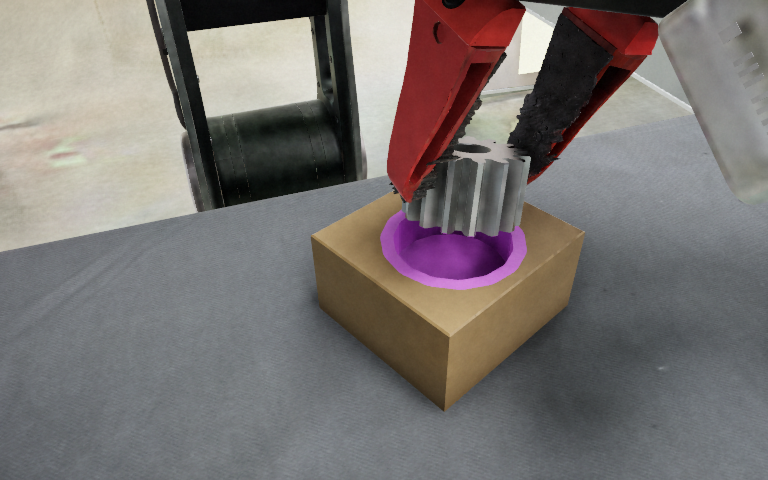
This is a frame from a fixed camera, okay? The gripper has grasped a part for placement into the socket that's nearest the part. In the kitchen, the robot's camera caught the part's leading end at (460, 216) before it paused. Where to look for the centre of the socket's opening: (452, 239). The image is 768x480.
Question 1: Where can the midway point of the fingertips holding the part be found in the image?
(455, 183)

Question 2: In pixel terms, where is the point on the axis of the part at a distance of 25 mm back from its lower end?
(468, 147)

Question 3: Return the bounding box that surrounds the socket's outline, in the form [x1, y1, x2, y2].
[393, 205, 513, 279]

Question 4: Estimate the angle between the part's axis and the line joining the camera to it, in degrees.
72 deg

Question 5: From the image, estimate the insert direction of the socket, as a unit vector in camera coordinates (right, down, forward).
[0.02, 0.78, 0.63]

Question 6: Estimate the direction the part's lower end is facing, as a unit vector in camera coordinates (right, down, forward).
[-0.07, 0.93, 0.36]

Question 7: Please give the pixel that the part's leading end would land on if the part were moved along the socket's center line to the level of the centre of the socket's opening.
(458, 237)

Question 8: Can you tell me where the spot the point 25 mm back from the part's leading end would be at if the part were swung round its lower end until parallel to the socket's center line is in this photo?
(464, 155)

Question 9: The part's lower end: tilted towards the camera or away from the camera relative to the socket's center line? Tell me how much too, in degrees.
Towards, 18 deg

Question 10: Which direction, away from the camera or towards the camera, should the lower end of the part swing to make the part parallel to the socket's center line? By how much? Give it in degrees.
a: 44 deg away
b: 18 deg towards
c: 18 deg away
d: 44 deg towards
c

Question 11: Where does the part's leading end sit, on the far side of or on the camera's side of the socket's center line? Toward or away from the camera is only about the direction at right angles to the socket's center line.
Far side

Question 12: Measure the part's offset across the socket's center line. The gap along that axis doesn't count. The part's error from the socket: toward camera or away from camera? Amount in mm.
Away from camera, 1 mm.

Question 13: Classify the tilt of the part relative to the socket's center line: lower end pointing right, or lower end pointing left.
Left

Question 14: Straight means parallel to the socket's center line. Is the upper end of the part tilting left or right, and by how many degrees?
Right, 3 degrees
